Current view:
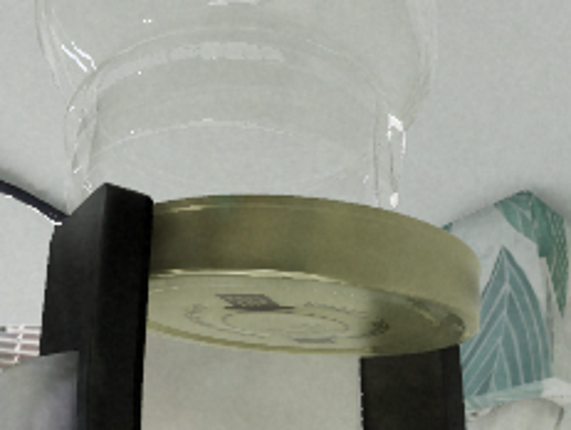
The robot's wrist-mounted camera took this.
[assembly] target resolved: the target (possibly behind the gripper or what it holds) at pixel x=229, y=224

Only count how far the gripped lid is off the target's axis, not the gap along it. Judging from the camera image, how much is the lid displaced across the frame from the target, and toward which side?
10.5 mm toward the right
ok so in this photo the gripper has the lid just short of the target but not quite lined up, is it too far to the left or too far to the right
too far to the right
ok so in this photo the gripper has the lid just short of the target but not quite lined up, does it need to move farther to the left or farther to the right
farther to the left
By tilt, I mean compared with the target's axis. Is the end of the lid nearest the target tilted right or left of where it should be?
right
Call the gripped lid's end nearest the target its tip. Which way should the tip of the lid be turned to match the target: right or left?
Left
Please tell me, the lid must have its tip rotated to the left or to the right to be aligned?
To the left.
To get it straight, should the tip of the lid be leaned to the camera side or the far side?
Lean it 10° to the far side.
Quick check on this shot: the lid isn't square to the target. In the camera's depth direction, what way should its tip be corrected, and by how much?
Away from the camera, 10°
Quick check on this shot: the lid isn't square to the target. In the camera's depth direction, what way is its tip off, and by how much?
Toward the camera, 10°
